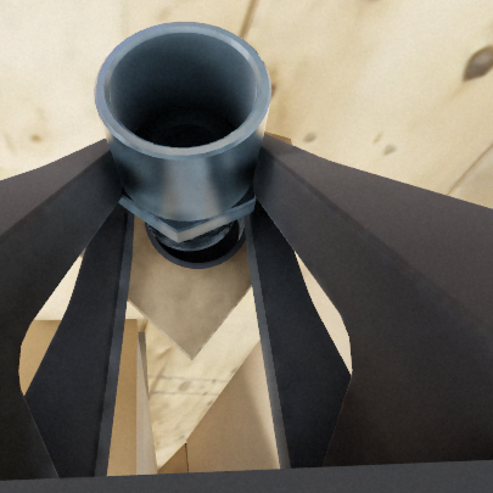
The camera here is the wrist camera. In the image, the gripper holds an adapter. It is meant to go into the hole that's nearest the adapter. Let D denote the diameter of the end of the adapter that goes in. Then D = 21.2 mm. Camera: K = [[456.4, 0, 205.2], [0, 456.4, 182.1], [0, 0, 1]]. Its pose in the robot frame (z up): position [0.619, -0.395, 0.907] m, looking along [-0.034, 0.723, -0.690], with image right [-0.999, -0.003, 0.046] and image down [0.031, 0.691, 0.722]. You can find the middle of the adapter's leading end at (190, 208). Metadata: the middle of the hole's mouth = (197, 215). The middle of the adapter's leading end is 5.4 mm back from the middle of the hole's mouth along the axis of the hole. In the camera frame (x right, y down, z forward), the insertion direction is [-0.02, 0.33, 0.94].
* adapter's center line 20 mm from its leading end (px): (187, 162)
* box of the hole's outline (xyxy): [150, 171, 245, 262]
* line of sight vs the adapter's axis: 25 degrees
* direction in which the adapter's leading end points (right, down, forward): [-0.01, 0.48, 0.88]
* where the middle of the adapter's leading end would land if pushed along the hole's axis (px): (190, 215)
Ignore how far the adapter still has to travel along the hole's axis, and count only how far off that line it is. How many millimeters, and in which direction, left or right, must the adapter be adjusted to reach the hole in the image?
1.8 mm, right
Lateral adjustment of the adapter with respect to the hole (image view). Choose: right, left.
Right
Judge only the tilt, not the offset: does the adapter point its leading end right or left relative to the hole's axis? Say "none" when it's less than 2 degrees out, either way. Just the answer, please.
none
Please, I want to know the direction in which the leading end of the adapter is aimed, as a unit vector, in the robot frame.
[-0.01, 0.97, -0.26]
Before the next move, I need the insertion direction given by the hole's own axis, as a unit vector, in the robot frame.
[0.00, 0.91, -0.41]
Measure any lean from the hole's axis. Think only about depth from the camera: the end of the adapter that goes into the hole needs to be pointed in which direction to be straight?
Away from the camera
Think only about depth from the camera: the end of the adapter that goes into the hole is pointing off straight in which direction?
Toward the camera
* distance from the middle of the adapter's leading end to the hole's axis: 1.8 mm
